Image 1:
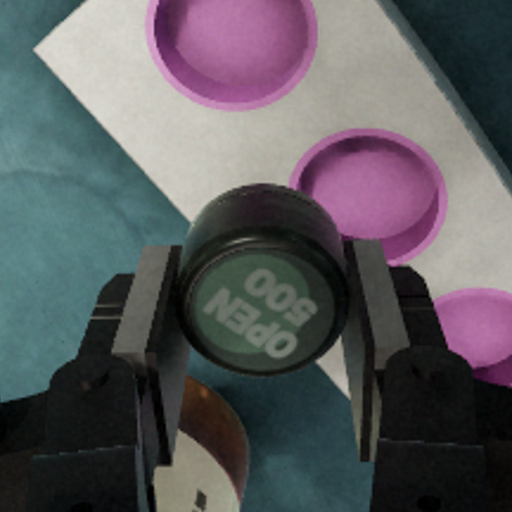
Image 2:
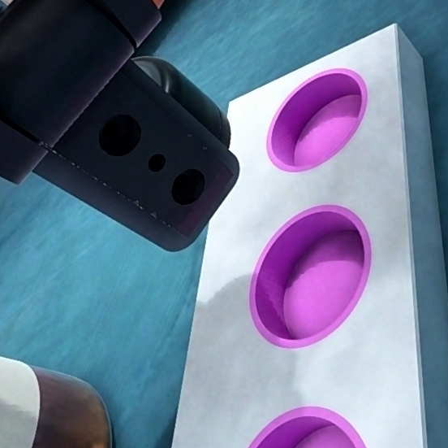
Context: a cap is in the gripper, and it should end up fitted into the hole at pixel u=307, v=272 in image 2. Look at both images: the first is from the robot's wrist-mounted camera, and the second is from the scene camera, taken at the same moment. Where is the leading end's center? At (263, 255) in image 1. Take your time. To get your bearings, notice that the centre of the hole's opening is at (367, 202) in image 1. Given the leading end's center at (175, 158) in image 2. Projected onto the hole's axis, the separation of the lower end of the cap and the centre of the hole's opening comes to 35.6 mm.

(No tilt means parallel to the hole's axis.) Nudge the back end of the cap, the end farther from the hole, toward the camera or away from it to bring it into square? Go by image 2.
Away from it
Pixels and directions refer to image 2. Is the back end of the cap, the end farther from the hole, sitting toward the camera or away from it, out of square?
Toward the camera
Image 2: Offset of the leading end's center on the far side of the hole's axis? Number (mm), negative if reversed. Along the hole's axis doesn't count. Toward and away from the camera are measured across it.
+18.7
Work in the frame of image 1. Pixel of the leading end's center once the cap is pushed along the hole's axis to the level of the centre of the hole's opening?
(285, 172)
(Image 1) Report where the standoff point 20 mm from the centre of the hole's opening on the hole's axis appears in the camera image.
(364, 248)
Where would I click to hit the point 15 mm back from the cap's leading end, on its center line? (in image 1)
(262, 299)
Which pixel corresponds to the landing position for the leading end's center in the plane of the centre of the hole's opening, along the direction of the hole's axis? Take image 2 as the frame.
(277, 225)
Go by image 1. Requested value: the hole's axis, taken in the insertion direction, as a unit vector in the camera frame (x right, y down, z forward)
[0.12, -0.61, 0.78]
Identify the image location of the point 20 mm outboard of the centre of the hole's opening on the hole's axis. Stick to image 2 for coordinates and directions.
(252, 239)
